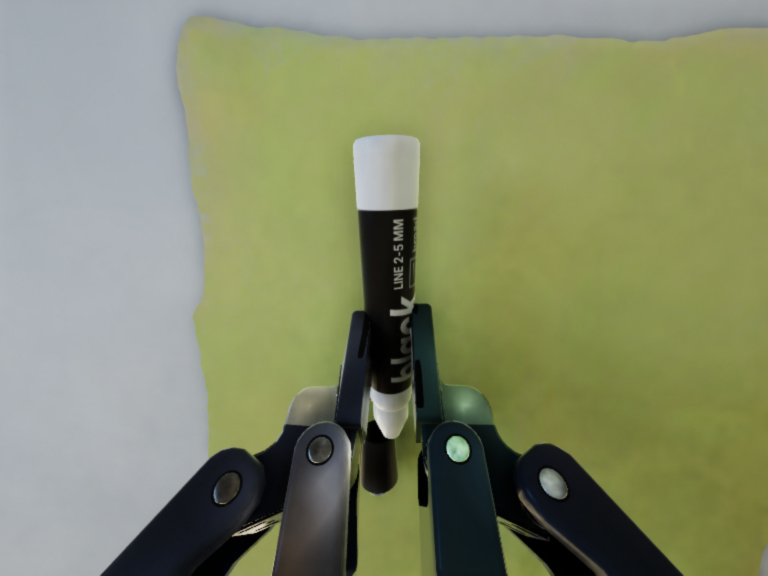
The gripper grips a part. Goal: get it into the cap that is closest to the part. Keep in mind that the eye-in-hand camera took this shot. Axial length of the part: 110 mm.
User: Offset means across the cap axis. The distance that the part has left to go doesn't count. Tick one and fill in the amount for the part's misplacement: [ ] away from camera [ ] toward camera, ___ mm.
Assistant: Toward camera, 5.7 mm
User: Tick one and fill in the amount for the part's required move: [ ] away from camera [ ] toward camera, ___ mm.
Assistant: Away from camera, 5.7 mm
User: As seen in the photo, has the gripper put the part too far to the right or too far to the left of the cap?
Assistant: It has put it too far to the right.
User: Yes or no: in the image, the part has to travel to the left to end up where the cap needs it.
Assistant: Yes
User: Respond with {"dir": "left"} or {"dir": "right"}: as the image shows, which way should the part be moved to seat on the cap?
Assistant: {"dir": "left"}
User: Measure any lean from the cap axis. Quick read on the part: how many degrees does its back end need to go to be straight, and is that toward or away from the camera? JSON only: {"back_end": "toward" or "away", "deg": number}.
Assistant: {"back_end": "away", "deg": 11}
